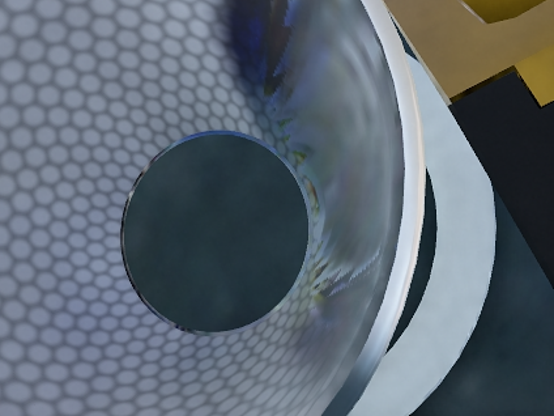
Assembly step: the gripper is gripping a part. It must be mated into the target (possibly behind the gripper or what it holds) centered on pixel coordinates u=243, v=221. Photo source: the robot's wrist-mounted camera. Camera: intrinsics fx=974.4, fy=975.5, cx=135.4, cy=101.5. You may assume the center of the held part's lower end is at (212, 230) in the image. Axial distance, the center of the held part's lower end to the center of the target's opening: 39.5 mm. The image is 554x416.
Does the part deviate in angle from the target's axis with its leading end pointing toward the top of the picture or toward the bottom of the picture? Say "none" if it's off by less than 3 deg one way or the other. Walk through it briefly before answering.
Leading end at (212, 230)
30 mm back along its center line: (121, 198)
If it were straight, that would be at (135, 161)
The difference has a component of 34.7 px toward the bottom of the picture
At about 7.8 px/mm, that's 34.7 / 7.8 = 4.4 mm
Its upper end leans asin(4.4 / 30) = 8° that way, so its leading end points toward the top of the picture
Answer: up
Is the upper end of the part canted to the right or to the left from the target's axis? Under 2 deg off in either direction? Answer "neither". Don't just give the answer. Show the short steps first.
Leading end at (212, 230)
30 mm back along its center line: (121, 198)
If it were straight, that would be at (135, 161)
The difference has a component of 14.7 px to the left
At about 7.73 px/mm, that's 14.7 / 7.73 = 1.9 mm
Its upper end leans asin(1.9 / 30) = 4° that way, so its leading end points to the right
Answer: left
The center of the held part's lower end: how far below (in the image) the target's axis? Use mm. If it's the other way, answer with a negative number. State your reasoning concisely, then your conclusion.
Leading end at (212, 230), target at (243, 221)
Gap along the axis ≈ 39.5 mm
Pushed straight in, it lands at (280, 292)
Its miss has a component of 74.2 px toward the bottom of the picture
Scale that way ≈ 5.27 px/mm
Offset = 74.2 / 5.27 = 14.1 mm
Answer: 14.1
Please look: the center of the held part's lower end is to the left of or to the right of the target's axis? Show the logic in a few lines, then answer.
Leading end at (212, 230), target at (243, 221)
Gap along the axis ≈ 39.5 mm
Pushed straight in, it lands at (280, 292)
Its miss has a component of 32.9 px to the right
Scale that way ≈ 5.27 px/mm
Offset = 32.9 / 5.27 = 6.2 mm
Answer: right
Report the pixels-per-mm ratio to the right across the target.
5.1
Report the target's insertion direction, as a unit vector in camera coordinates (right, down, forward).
[0.38, 0.39, 0.84]
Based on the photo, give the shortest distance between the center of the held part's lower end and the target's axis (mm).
15.4 mm
